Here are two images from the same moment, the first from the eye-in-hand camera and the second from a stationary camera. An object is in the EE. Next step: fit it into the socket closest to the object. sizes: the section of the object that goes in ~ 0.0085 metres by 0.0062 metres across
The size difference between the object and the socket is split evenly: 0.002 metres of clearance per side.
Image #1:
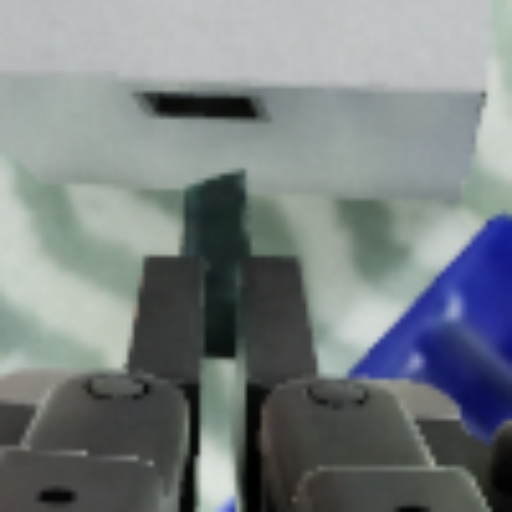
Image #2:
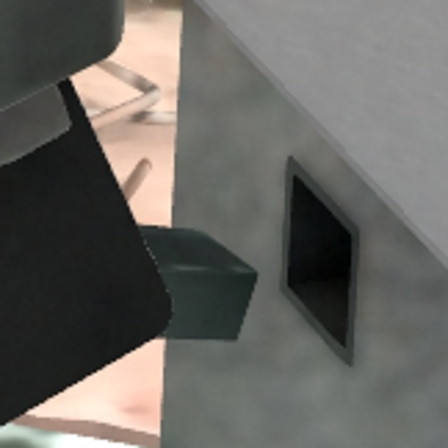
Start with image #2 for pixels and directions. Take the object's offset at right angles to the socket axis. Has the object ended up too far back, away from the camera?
No
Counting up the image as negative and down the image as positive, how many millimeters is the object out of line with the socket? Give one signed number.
+2 mm
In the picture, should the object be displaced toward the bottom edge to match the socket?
No
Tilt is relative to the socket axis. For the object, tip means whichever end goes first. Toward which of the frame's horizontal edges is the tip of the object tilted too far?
Toward the bottom edge
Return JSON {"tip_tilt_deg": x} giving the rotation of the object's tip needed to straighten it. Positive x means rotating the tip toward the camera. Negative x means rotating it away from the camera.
{"tip_tilt_deg": 8}
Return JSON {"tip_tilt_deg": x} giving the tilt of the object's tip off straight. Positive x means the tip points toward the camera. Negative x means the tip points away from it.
{"tip_tilt_deg": -8}
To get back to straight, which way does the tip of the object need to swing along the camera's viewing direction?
Toward the camera
